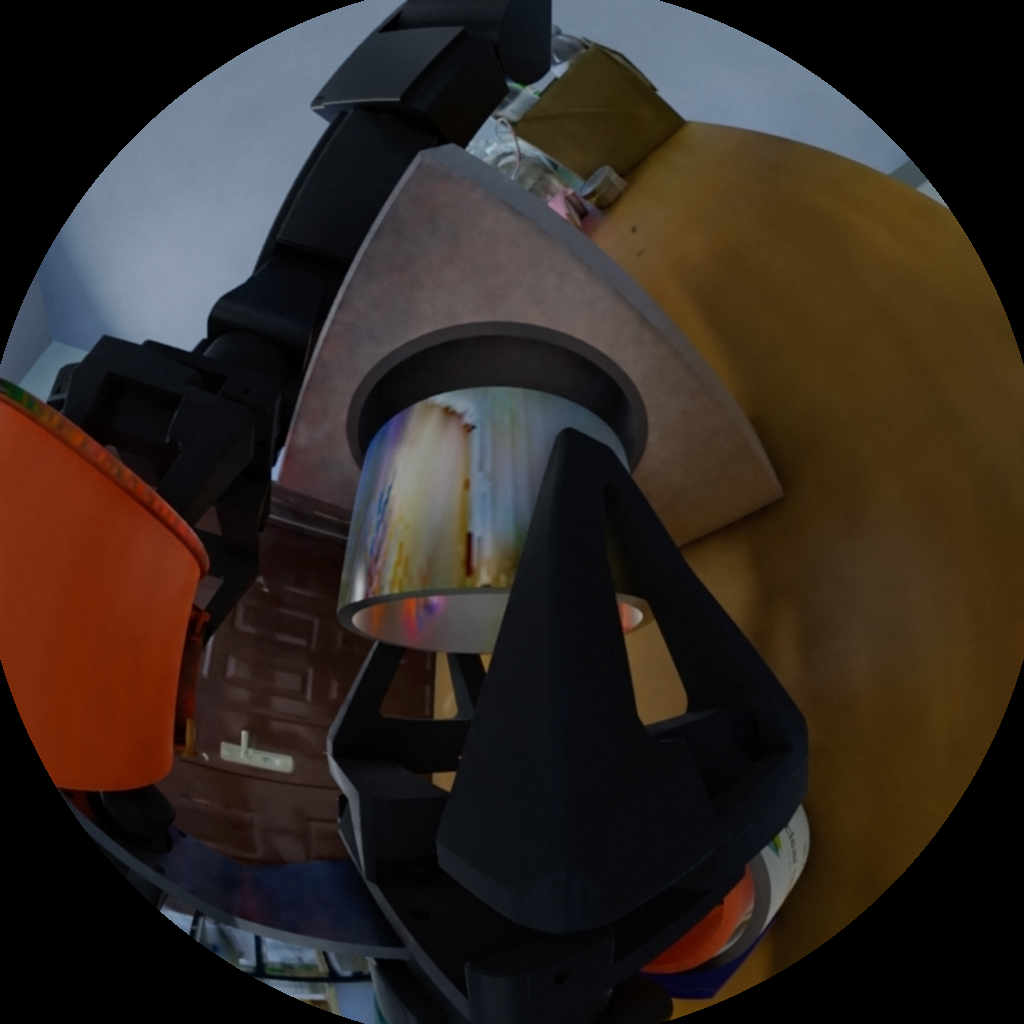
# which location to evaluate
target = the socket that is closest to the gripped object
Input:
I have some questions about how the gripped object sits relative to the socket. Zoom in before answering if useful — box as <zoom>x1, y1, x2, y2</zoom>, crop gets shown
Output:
<zoom>200, 160, 680, 640</zoom>
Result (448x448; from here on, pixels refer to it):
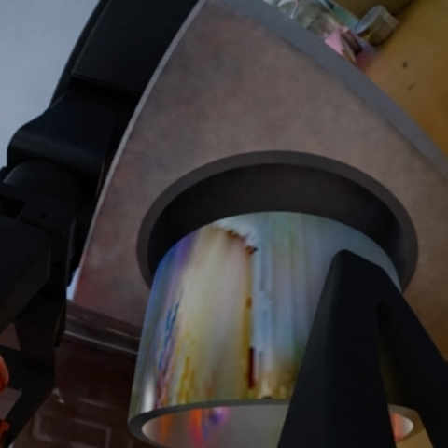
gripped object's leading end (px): x=275, y=305
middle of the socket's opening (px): x=277, y=276
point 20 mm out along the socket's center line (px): x=276, y=329
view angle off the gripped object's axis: 56 deg
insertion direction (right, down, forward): [-0.01, -0.86, 0.52]
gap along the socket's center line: 0.37 cm
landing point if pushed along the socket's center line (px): x=276, y=296
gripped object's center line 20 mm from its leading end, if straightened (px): x=275, y=357
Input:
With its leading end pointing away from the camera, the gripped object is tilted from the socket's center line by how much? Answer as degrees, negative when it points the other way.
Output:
-1
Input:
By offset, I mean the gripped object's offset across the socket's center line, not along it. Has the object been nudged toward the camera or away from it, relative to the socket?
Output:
Away from it
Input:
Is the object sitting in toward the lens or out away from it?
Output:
out
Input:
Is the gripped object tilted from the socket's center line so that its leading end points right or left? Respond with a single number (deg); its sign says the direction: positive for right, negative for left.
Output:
-1
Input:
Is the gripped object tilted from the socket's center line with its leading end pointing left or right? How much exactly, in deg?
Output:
1 deg left
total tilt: 2 deg
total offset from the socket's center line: 1.11 cm
